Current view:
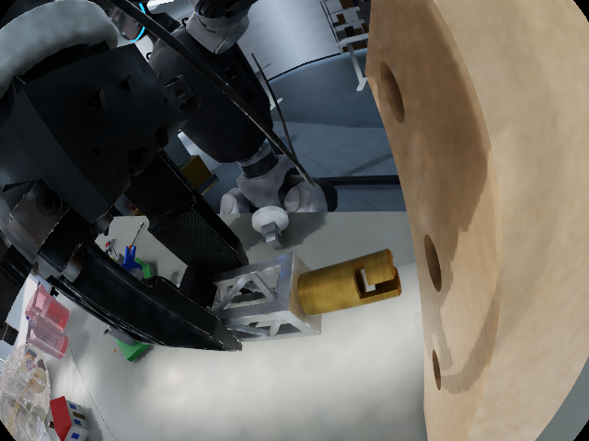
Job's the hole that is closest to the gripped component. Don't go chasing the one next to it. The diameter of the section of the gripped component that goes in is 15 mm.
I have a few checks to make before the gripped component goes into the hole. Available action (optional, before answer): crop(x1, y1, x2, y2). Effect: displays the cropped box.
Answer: crop(220, 120, 480, 380)
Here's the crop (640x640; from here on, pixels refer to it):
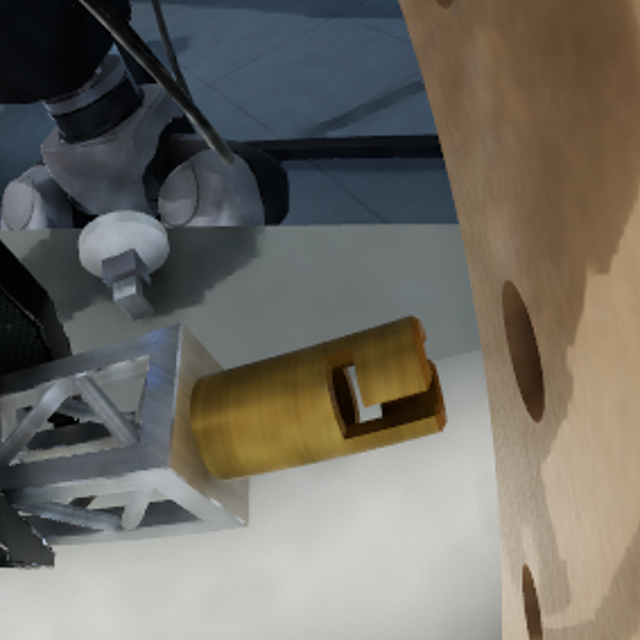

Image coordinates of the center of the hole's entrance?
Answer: [522, 351]

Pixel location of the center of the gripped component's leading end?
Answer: [433, 371]

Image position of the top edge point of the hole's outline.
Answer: [505, 280]

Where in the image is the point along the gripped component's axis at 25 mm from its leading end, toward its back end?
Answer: [250, 420]

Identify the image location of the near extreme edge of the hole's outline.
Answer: [538, 347]

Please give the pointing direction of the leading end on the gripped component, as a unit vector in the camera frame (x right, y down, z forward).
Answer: [0.86, -0.32, -0.39]

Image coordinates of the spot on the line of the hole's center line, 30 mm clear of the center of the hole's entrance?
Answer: [296, 404]

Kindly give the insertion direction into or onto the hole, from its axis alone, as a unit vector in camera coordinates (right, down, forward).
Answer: [0.92, -0.25, -0.30]

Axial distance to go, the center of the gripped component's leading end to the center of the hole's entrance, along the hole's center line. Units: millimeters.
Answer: 11.9 mm

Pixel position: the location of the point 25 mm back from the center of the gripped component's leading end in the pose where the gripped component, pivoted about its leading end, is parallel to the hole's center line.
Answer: [241, 412]

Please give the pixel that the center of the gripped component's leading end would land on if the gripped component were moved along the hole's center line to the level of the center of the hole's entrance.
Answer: [524, 347]

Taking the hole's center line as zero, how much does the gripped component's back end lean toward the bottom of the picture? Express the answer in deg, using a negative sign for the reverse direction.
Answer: +3.0

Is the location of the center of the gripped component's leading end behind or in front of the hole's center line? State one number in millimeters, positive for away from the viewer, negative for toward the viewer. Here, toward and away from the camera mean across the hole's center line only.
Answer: -1.9

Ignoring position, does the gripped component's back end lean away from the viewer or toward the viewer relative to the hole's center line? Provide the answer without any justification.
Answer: Away

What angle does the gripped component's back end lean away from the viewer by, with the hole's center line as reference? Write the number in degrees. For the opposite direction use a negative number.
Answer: +7.1
